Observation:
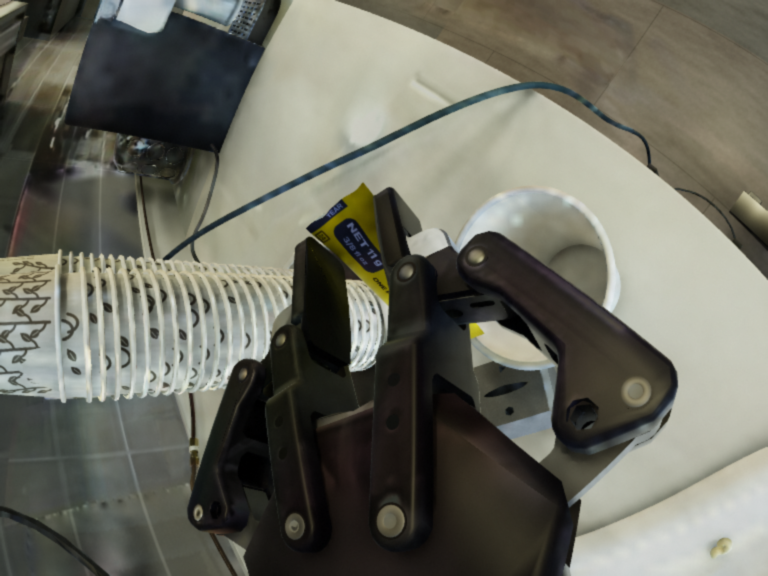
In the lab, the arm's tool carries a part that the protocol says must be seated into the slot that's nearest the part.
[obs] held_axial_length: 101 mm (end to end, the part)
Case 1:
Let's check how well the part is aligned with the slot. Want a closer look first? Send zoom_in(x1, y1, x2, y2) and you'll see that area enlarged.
zoom_in(320, 190, 580, 450)
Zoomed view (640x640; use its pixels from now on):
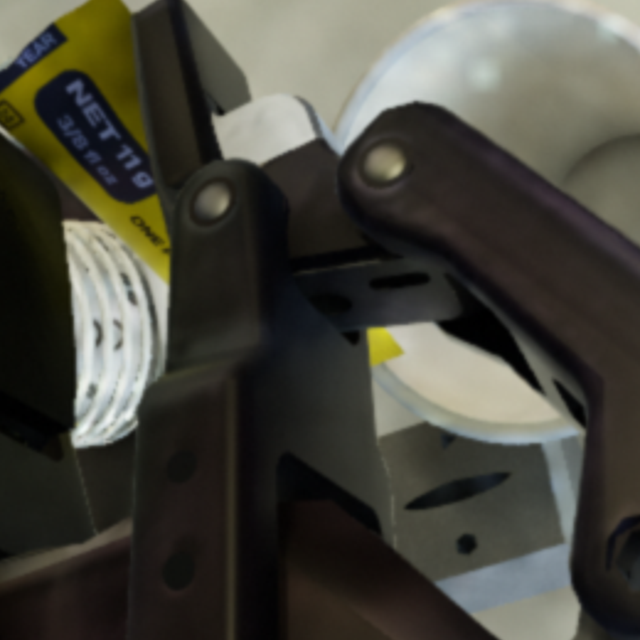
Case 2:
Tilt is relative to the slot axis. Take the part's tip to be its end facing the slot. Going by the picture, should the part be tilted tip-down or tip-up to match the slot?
tip-up
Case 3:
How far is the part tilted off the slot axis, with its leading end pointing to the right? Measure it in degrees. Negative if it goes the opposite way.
1
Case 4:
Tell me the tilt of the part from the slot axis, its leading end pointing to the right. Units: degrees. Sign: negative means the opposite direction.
1
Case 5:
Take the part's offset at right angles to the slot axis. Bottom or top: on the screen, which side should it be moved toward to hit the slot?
bottom
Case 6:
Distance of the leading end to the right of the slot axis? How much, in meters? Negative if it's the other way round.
-0.003
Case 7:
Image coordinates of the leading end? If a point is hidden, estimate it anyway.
(340, 377)
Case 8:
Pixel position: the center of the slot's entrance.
(456, 490)
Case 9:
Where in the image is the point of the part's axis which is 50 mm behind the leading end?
(214, 235)
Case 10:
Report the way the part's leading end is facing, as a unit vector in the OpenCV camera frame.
[0.56, 0.58, 0.60]
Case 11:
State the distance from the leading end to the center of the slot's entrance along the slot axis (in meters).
0.068 m
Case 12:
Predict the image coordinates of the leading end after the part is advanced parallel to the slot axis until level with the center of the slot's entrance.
(446, 484)
